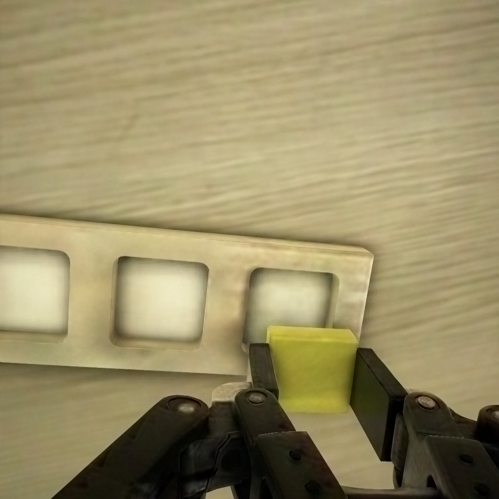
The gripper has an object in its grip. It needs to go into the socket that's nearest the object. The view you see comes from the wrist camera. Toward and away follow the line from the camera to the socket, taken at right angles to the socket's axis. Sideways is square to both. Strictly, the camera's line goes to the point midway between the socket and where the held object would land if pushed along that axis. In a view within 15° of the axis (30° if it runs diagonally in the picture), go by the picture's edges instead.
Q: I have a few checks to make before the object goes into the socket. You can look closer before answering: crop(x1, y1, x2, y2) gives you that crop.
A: crop(200, 190, 490, 480)
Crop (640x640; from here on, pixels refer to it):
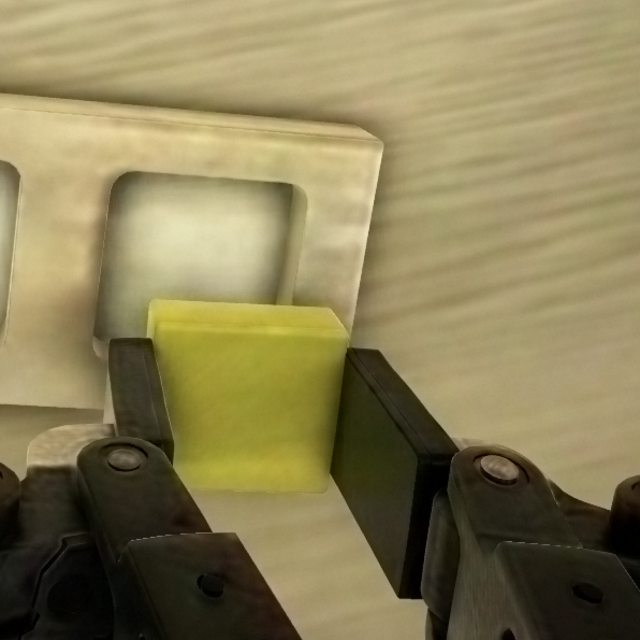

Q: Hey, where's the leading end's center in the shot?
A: (232, 381)

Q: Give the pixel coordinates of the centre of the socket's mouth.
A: (199, 274)

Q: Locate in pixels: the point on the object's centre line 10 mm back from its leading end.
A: (243, 409)

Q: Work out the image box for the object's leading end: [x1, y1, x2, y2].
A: [134, 296, 331, 461]

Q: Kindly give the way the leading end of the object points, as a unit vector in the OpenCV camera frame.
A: [-0.06, -0.21, 0.97]

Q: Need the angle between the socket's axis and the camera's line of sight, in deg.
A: 23

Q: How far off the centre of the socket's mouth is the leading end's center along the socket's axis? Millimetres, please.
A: 7.8 mm

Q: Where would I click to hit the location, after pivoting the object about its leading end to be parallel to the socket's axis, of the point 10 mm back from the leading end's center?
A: (245, 409)

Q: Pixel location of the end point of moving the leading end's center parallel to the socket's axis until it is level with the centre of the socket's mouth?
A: (222, 361)

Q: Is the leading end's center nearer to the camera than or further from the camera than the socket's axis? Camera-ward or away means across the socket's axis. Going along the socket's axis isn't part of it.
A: further

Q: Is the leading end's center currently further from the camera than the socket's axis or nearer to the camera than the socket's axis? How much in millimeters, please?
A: 17.0 mm further

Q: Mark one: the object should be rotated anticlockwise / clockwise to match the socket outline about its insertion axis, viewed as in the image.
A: clockwise

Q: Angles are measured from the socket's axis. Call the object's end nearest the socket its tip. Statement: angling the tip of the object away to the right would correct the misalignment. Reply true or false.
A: false

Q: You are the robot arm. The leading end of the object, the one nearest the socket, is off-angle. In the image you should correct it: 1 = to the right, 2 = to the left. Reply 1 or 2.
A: 2

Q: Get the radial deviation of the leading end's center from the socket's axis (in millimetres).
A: 17.3
